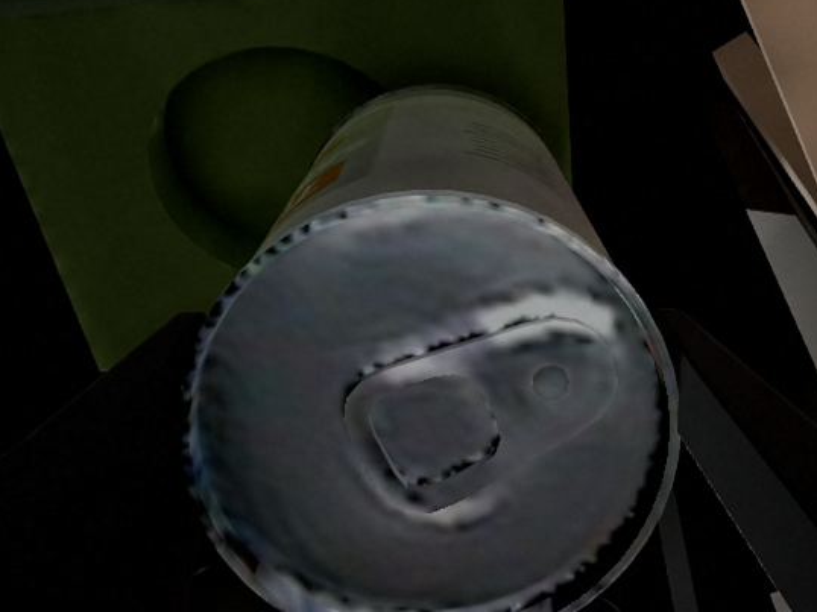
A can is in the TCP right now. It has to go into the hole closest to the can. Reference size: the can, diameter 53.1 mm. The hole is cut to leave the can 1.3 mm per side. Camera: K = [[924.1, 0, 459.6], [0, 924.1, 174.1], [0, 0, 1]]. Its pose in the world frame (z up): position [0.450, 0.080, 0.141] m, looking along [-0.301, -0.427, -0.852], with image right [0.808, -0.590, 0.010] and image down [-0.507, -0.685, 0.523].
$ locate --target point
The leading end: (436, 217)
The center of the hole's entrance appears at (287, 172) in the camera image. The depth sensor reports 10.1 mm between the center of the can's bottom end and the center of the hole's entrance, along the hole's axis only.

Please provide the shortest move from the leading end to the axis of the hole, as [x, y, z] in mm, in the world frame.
[-22.0, 21.7, 0.0]
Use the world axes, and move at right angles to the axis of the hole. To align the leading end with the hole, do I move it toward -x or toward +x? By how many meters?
-x, 0.0220 m
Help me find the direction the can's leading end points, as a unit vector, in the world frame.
[-0.20, -0.25, -0.95]
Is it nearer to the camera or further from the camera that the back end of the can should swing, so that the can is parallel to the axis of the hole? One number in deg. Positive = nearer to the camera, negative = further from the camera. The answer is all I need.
-18
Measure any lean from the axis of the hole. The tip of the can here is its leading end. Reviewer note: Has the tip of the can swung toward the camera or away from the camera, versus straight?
The tip has swung 18° away from the camera.
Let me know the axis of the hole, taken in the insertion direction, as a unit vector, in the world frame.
[0.00, 0.00, -1.00]
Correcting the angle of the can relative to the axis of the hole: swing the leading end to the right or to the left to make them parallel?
left
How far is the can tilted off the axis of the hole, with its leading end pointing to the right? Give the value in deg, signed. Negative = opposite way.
3
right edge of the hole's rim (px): (421, 192)
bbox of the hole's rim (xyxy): [148, 46, 423, 279]
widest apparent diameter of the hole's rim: 277 px
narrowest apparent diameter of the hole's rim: 230 px
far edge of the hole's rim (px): (276, 278)
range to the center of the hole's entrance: 19.2 cm
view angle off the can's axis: 16°
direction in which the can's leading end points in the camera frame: [-0.02, -0.22, 0.97]
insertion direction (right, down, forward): [-0.01, -0.52, 0.85]
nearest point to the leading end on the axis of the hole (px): (279, 199)
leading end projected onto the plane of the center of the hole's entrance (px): (436, 190)
